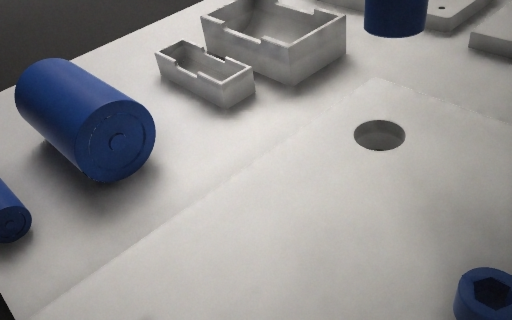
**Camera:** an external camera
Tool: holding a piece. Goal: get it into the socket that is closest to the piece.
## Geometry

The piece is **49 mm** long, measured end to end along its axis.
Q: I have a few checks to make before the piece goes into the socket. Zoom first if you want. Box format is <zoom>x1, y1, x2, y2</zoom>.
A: <zoom>270, 0, 510, 240</zoom>
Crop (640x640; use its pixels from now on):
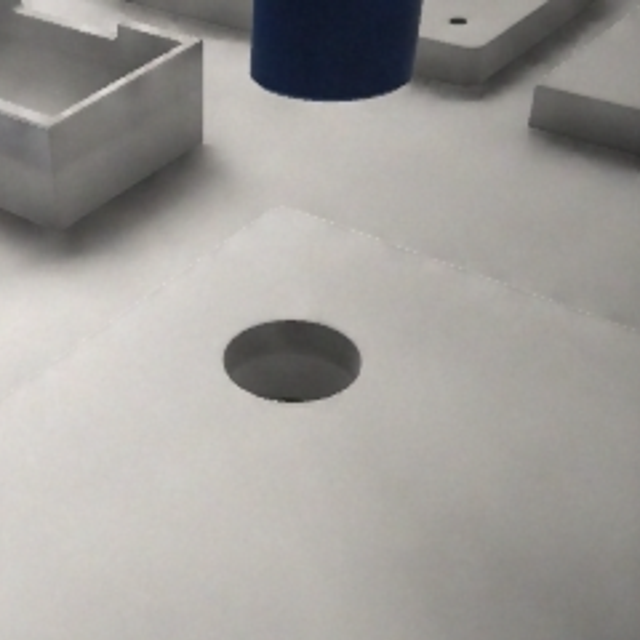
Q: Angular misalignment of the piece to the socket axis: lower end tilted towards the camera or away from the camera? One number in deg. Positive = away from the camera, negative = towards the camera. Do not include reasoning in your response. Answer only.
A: -7
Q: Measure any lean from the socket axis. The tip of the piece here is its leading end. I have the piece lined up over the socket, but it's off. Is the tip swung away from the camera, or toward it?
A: Toward the camera.
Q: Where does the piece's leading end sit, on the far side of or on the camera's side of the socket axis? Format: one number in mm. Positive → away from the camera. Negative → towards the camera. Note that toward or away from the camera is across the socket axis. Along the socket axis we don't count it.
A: -6
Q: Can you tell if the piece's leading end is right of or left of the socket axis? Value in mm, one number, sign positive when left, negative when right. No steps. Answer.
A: -2
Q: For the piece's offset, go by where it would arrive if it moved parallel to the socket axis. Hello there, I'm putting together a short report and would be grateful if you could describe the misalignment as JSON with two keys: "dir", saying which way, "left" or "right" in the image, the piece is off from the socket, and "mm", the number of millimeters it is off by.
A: {"dir": "right", "mm": 2}
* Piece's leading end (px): (329, 76)
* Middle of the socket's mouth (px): (291, 359)
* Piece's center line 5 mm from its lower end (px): (334, 27)
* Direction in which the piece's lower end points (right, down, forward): [0.08, 0.83, 0.56]
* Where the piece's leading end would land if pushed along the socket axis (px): (308, 389)
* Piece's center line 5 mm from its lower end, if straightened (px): (333, 29)
